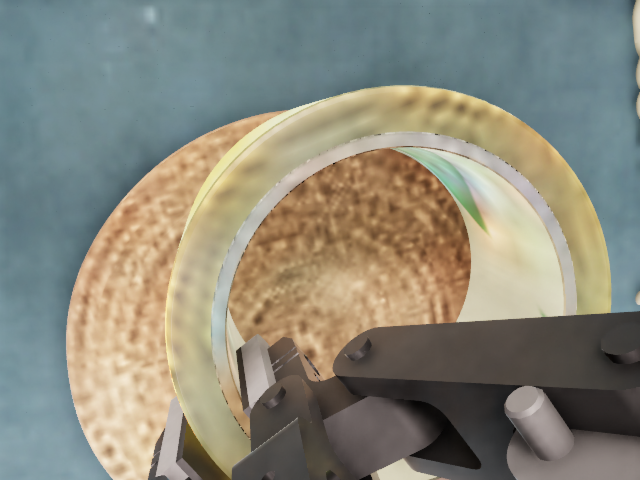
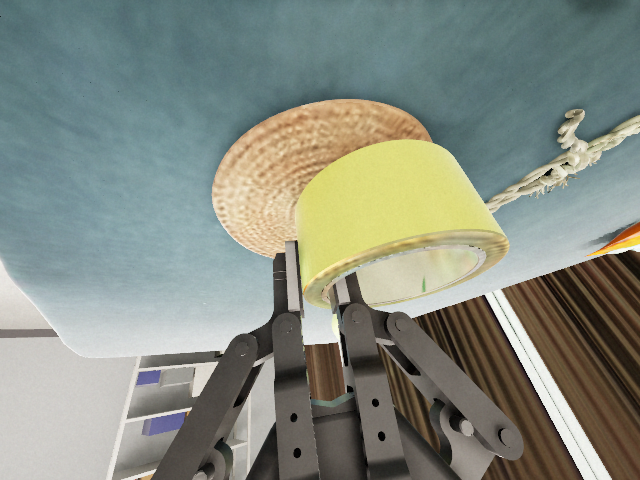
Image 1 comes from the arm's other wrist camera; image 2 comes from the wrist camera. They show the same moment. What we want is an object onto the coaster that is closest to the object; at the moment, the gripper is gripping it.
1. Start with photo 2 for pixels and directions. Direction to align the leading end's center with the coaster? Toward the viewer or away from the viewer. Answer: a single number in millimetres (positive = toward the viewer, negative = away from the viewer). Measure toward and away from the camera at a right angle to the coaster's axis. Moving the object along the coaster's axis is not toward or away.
-10.8
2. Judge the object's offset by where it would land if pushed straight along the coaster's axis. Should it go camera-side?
No.
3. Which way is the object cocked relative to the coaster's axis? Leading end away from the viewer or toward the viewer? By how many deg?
Toward, 1.5°
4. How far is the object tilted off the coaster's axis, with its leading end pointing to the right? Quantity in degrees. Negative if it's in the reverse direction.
0.5
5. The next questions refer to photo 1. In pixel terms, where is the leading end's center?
(351, 271)
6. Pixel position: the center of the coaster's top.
(316, 351)
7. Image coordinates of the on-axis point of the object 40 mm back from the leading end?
(390, 312)
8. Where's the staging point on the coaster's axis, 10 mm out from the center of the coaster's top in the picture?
(321, 363)
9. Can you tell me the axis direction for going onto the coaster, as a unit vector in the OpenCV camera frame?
[-0.16, -0.16, 0.97]
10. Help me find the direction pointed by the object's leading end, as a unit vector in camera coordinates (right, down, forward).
[-0.17, -0.18, 0.97]
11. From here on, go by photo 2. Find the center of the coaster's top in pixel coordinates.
(329, 213)
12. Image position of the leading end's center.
(373, 209)
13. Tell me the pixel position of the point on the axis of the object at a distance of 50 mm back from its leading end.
(397, 284)
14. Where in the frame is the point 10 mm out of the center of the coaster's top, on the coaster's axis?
(332, 224)
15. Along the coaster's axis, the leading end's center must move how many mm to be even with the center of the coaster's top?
14.5 mm
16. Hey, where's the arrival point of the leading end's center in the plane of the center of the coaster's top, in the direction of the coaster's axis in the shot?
(367, 192)
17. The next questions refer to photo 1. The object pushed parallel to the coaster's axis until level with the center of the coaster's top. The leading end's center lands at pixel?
(342, 262)
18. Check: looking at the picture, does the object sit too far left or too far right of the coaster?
Too far right
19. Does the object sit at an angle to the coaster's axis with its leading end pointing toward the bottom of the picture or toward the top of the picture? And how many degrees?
Up, 1.2°
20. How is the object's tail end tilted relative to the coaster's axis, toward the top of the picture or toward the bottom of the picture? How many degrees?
Down, 1.2°
